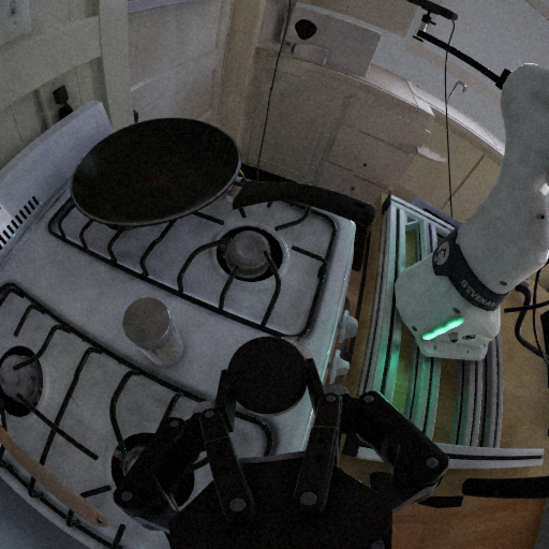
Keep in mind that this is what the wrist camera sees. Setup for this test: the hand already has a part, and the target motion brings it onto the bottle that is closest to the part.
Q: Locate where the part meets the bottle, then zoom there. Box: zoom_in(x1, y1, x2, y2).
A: zoom_in(170, 270, 390, 490)
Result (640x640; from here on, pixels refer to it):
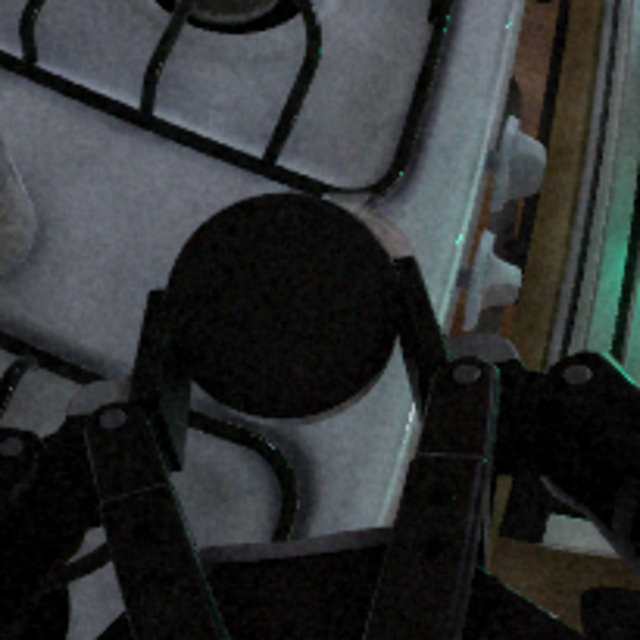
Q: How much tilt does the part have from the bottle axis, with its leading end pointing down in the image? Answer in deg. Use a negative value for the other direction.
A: 3.2
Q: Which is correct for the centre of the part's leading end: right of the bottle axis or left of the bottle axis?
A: left
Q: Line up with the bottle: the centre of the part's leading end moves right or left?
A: right
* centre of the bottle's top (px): (355, 270)
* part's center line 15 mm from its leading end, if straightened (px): (298, 308)
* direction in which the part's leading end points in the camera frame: [0.04, 0.56, 0.83]
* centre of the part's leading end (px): (287, 319)
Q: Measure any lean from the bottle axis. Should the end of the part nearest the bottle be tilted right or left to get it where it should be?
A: left
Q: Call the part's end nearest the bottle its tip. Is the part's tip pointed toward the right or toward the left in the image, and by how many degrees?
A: Toward the right, 12.7°
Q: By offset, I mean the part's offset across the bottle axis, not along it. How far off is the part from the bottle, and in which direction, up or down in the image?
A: 16.1 mm down
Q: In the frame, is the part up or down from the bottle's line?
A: It's down from the line in the frame.
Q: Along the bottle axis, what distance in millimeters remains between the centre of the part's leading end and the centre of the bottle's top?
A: Unclear from this far: probably 14 to 36 mm. A closer look would settle it.
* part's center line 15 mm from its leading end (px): (282, 304)
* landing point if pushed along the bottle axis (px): (275, 329)
